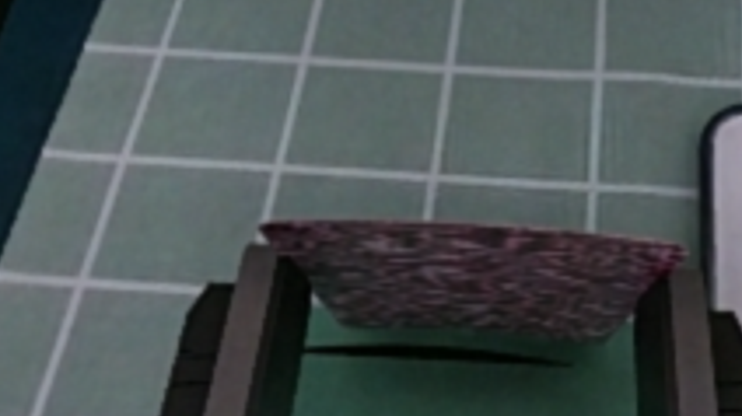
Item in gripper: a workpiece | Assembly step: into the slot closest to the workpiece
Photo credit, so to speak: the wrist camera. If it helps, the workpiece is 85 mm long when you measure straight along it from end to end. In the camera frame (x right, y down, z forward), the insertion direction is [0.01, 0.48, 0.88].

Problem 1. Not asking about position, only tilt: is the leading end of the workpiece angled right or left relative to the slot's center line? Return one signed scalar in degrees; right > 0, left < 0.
-3
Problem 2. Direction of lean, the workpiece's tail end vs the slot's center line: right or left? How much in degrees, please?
3° right
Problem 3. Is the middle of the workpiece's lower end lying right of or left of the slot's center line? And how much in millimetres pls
12 mm right
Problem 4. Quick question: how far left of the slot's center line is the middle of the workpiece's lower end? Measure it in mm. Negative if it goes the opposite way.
-12
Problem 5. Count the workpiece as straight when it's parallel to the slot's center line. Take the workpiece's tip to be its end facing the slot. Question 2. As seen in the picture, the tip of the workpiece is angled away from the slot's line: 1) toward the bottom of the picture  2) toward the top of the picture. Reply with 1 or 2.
2
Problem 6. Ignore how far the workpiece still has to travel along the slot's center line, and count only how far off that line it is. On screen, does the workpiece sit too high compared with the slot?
Yes
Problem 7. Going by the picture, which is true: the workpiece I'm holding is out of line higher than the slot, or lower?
higher
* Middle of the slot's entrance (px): x=421, y=352
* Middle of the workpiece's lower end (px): x=474, y=333
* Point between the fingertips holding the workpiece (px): x=474, y=298
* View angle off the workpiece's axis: 9°
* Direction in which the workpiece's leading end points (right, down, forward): [-0.04, 0.39, 0.92]
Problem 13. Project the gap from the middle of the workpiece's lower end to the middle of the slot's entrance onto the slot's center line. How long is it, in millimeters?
Hard to tell when looking along the axis: about 0 to 20 mm. A side view would settle it.
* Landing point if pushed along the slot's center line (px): x=475, y=338
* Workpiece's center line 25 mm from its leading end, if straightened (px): x=468, y=300
